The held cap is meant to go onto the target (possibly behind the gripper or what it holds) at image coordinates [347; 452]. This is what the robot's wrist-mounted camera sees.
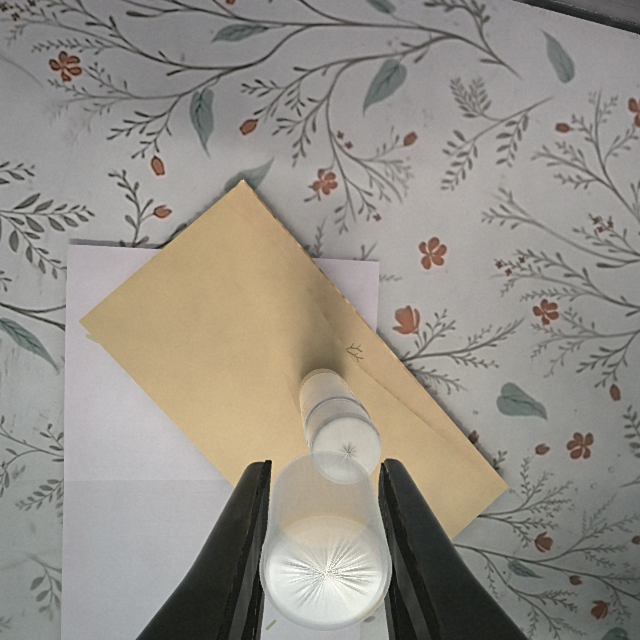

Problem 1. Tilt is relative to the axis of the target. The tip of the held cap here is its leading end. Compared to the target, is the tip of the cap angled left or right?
Right.
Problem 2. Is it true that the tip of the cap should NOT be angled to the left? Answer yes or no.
no
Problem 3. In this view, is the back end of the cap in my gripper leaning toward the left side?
Yes
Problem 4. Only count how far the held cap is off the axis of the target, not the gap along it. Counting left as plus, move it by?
-10.4 mm
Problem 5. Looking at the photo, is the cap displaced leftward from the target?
Yes
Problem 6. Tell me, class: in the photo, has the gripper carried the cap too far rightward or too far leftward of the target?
It has carried it too far leftward.
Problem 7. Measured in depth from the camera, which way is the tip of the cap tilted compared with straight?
Toward the camera
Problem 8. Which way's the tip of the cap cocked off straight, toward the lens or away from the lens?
Toward
